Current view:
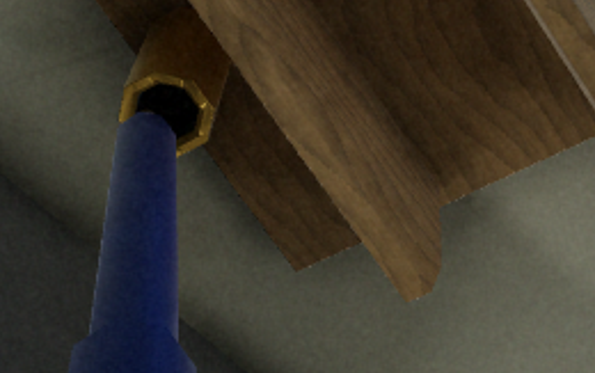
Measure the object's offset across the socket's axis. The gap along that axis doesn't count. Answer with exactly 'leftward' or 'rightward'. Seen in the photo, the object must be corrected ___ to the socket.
rightward
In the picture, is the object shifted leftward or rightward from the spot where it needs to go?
It's shifted leftward.
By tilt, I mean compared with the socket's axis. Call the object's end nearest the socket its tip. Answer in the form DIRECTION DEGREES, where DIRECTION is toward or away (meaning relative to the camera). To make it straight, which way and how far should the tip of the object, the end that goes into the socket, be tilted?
toward 16
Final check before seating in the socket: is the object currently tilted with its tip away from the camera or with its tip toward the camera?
It is tilted with its tip 16° away from the camera.
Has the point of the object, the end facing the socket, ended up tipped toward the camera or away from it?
Away from it
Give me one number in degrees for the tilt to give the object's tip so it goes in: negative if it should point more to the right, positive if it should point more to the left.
-5°
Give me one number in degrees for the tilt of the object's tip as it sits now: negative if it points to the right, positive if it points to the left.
+5°
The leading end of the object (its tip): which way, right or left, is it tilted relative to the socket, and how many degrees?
Left, 5°
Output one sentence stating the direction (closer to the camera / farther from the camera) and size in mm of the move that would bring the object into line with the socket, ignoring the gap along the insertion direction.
Move it 1 mm closer to the camera.
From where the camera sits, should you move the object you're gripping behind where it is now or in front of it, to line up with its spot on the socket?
In front
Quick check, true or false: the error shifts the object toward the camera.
False
